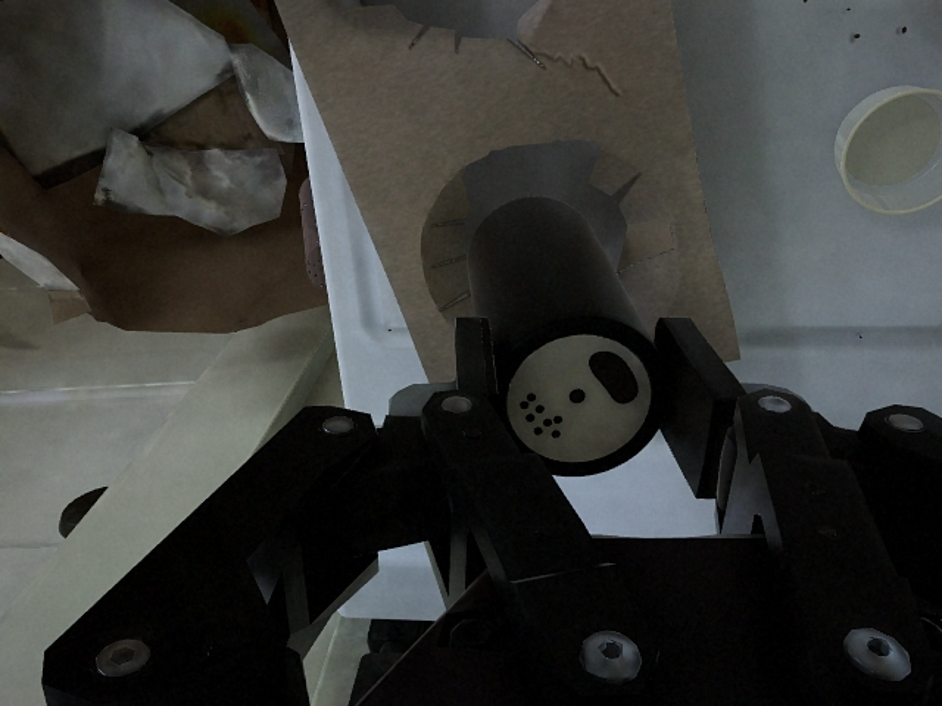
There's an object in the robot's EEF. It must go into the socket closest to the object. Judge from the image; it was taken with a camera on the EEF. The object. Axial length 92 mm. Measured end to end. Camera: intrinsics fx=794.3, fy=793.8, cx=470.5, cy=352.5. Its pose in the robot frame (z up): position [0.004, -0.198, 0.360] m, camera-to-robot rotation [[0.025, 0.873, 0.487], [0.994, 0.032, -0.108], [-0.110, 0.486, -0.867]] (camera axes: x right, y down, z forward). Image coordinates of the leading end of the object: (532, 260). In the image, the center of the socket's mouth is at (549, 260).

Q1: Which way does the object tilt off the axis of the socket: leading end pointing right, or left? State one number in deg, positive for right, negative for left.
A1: -8
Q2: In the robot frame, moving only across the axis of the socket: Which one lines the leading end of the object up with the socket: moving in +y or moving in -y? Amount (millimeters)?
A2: +y, 4.9 mm
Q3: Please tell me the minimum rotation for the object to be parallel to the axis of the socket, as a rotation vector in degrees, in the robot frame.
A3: [8, 4, 0]
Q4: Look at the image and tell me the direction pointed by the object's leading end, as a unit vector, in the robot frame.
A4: [0.07, -0.14, -0.99]
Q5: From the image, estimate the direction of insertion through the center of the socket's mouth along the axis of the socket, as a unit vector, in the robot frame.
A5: [0.00, 0.00, -1.00]
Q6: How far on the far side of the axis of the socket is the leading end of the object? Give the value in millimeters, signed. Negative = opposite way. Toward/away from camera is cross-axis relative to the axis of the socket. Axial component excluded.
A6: -5.2
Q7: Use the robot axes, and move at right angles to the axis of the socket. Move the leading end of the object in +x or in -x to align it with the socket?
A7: +x
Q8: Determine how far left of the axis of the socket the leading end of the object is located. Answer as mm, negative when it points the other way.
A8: 5.2
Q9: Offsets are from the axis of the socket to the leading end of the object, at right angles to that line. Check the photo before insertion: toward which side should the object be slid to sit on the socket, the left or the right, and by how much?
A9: The right, 5.2 mm
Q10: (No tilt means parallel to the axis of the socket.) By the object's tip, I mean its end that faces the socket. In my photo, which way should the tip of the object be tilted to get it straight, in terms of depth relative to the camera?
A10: Toward the camera
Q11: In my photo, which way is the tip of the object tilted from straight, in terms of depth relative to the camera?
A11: Away from the camera
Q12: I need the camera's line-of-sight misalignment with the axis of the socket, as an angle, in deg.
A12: 23 deg
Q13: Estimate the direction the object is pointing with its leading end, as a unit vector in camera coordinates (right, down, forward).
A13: [-0.03, -0.42, 0.91]
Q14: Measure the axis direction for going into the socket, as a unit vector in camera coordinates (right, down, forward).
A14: [0.11, -0.49, 0.87]
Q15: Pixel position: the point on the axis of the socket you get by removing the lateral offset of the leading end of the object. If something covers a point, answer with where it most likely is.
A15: (548, 276)
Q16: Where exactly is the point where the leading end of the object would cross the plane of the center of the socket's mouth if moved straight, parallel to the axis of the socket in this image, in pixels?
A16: (534, 244)
